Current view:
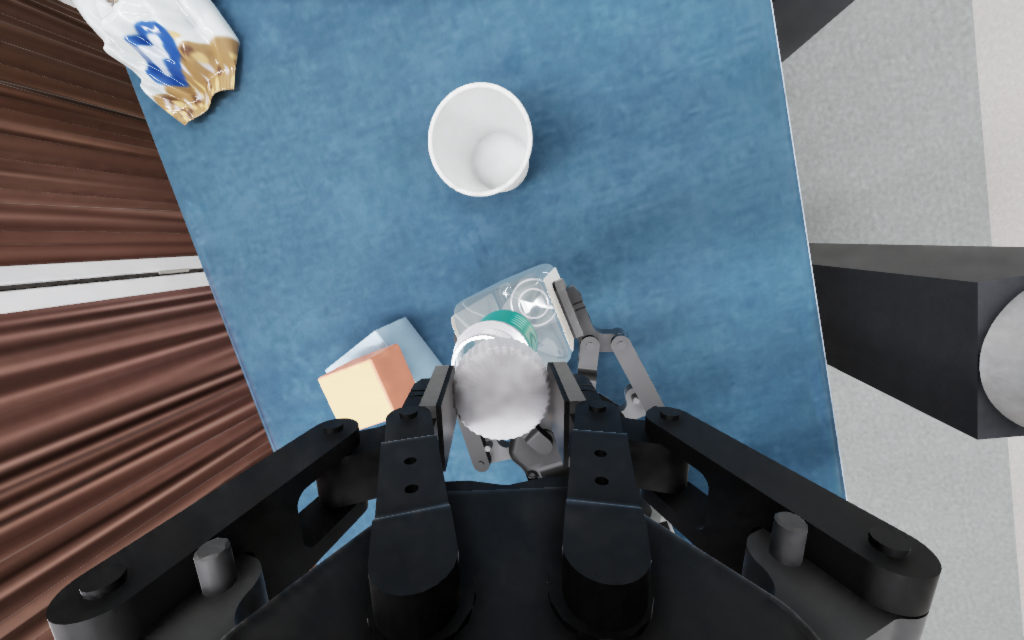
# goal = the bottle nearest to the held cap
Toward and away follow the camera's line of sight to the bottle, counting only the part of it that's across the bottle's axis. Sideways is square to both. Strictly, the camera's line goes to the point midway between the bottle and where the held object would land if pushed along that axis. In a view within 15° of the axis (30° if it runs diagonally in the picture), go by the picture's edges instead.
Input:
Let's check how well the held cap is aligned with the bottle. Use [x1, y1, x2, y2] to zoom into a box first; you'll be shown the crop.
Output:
[390, 270, 620, 500]
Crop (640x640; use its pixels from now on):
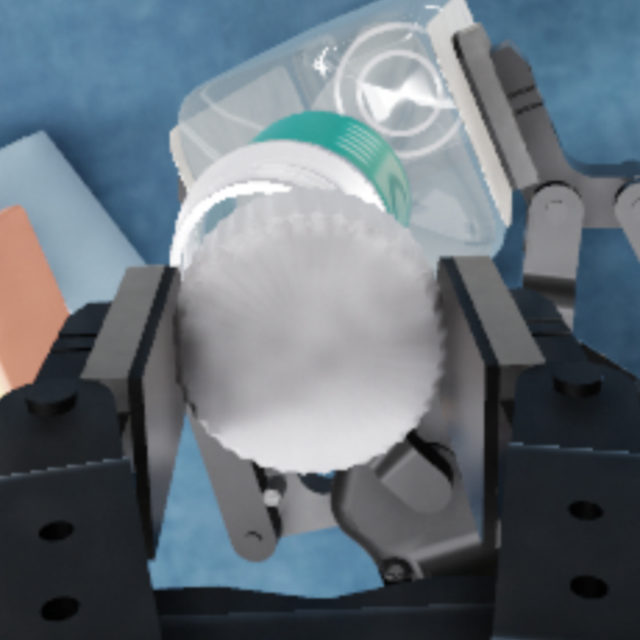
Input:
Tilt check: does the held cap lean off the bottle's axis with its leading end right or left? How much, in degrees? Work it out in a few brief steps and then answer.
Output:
Leading end at (309, 311)
10 mm back along its center line: (310, 338)
If it were straight, that would be at (295, 337)
The difference has a component of 12.7 px right
At about 7.56 px/mm, that's 12.7 / 7.56 = 1.7 mm
Its tail end leans asin(1.7 / 10) = 10° that way, so its leading end points left
So: 10° left
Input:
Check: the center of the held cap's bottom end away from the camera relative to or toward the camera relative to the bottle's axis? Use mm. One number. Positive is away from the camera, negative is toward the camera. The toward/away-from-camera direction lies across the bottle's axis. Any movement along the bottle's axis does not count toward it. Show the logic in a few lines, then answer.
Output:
Leading end at (309, 311), bottle at (263, 277)
Gap along the axis ≈ 14.6 mm
Pushed straight on, it lands at (326, 278)
Its miss has a component of 32.2 px toward the camera
Scale that way ≈ 6.08 px/mm
Offset = 32.2 / 6.08 = 5.3 mm
So: -5.3
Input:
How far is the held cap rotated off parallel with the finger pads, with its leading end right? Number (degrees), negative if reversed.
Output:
0
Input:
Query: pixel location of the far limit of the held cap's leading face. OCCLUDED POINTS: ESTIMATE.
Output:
(245, 417)
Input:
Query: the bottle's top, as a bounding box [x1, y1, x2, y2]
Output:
[169, 183, 359, 368]
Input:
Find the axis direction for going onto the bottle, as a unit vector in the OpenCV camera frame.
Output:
[0.16, -0.19, 0.97]
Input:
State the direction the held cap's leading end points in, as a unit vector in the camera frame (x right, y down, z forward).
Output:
[-0.03, -0.20, 0.98]
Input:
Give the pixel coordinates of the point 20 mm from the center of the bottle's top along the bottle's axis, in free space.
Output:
(231, 323)
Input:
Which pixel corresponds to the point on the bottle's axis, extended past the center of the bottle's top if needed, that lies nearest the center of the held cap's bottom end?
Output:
(241, 309)
